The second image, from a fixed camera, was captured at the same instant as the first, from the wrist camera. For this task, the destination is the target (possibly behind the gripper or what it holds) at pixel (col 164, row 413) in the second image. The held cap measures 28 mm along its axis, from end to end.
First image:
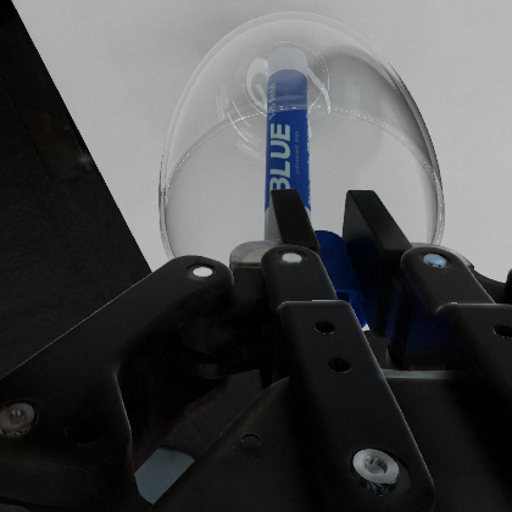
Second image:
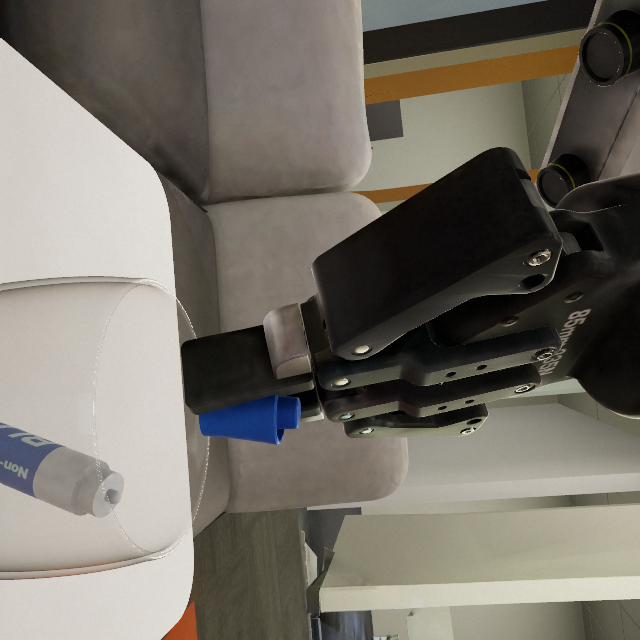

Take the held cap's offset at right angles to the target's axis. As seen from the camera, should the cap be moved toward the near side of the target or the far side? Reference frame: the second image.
near
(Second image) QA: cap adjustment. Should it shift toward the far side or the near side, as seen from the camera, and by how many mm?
Near side, 5.2 mm
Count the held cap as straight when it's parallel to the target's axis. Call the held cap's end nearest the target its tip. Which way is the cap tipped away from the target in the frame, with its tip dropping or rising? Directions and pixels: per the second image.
rising
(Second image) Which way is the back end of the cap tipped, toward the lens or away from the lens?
Away from the lens
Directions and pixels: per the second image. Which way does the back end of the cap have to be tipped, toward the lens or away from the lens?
Toward the lens
